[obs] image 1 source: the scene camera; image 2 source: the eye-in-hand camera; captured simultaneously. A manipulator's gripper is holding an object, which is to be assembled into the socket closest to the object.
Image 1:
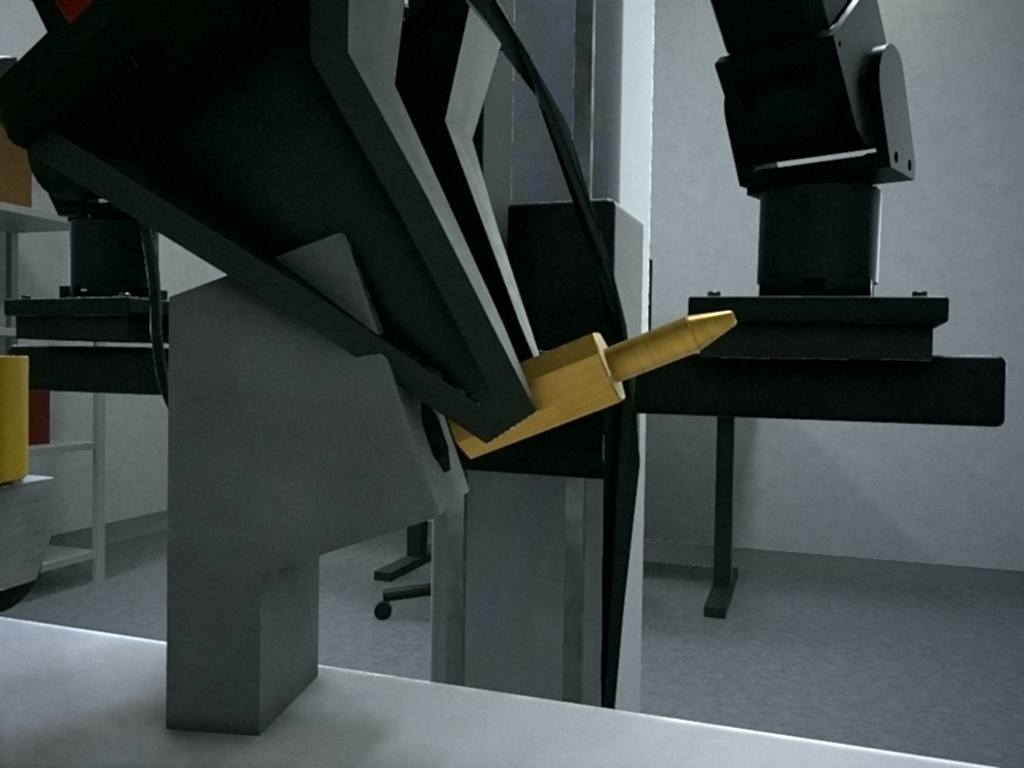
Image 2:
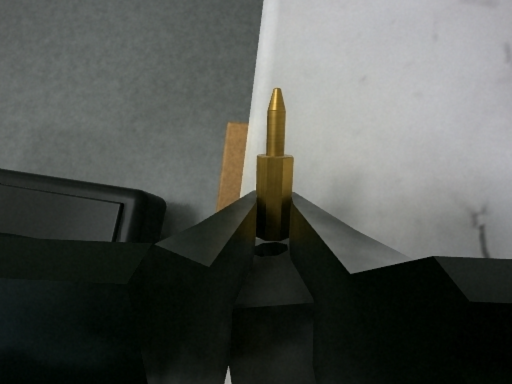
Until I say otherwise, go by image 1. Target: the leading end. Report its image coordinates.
[460, 425]

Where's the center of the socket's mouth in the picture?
[435, 435]

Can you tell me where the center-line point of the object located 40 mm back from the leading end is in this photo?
[679, 338]

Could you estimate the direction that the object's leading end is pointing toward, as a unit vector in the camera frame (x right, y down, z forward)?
[-0.90, 0.36, 0.26]

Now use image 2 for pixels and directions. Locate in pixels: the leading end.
[272, 234]

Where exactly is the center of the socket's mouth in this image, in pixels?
[269, 248]

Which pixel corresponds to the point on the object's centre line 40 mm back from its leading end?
[276, 118]

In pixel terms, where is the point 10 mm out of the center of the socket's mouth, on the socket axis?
[266, 222]

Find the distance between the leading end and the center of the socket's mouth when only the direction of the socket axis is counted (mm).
5.2 mm

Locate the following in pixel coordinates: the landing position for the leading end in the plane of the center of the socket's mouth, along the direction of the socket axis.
[273, 248]

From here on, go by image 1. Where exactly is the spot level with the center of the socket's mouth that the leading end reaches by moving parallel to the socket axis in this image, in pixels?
[433, 434]

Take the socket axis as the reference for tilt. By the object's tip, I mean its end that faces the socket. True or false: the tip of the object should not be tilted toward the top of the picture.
False

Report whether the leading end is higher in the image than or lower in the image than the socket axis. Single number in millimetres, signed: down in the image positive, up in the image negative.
-0.4

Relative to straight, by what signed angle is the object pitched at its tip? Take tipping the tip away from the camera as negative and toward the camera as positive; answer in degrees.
-8°

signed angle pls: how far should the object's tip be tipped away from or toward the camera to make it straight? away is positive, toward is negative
-8°

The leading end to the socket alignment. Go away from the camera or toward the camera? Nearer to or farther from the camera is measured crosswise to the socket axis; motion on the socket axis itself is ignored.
Away

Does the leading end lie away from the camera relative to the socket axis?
No

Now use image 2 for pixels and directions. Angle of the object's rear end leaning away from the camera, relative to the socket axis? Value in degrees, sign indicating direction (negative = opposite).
-3

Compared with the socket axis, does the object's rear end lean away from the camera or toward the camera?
Toward

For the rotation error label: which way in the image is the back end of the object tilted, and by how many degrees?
Right, 8°

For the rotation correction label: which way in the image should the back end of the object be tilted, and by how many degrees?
Left, 8°
